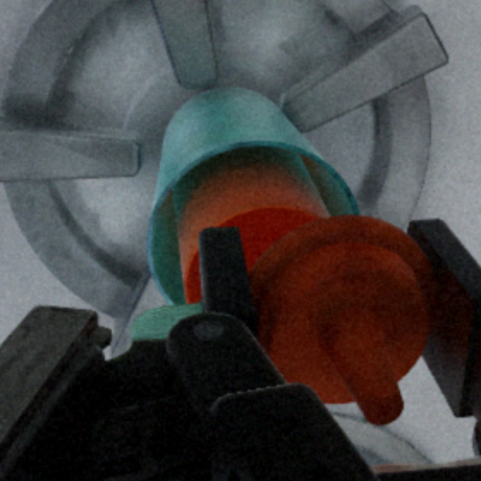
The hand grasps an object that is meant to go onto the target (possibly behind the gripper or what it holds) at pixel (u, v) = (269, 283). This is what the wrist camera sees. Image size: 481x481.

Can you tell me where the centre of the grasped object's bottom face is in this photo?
(336, 305)

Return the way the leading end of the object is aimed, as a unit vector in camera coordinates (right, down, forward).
[-0.11, -0.44, 0.89]

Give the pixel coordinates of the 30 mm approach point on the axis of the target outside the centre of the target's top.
(289, 360)

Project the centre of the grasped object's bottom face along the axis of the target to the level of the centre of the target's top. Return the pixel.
(310, 241)

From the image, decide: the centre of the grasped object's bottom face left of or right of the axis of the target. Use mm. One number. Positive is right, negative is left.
+11

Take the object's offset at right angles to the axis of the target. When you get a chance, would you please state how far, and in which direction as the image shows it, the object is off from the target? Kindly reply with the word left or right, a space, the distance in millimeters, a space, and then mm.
right 11 mm

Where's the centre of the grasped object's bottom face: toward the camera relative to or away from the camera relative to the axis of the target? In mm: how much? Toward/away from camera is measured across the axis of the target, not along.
Toward, 6 mm

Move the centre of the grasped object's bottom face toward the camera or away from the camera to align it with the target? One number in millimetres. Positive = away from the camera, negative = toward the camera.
+6

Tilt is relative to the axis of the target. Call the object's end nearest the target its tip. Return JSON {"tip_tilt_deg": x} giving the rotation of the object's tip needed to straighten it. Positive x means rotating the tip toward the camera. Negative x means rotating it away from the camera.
{"tip_tilt_deg": -5}

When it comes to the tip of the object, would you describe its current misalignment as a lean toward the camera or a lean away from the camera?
Toward

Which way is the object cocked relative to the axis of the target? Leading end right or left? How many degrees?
Left, 2°
